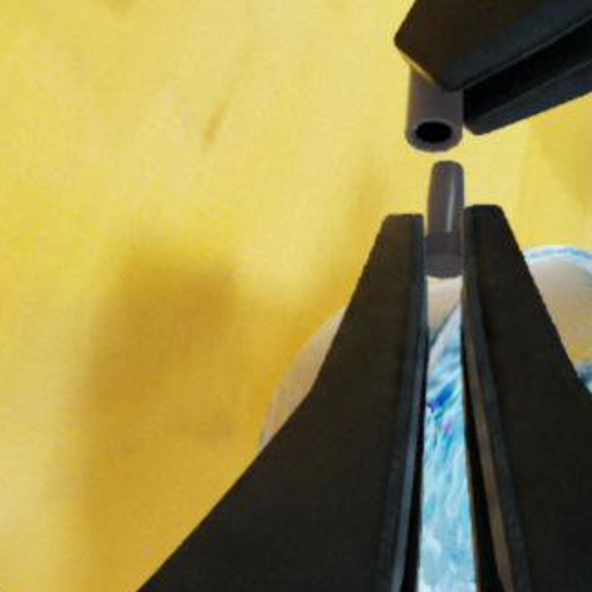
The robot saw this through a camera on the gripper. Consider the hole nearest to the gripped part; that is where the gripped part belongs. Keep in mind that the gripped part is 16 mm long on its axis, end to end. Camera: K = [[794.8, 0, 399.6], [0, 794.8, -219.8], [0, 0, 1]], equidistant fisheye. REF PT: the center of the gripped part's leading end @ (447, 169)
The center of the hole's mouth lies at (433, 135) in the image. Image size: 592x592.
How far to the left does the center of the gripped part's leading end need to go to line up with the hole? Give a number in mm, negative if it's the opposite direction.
2

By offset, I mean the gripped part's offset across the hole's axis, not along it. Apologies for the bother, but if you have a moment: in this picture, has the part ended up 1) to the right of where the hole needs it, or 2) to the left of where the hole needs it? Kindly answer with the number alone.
1

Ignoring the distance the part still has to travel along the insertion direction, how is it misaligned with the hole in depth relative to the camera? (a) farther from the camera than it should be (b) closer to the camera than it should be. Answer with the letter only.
b

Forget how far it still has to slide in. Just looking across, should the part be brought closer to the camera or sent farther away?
farther away
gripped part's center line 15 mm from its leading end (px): (443, 260)
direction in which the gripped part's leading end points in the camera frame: [0.07, -0.42, 0.90]
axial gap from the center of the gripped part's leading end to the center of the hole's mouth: 8 mm
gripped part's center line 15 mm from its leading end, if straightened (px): (442, 259)
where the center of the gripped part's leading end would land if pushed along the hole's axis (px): (449, 126)
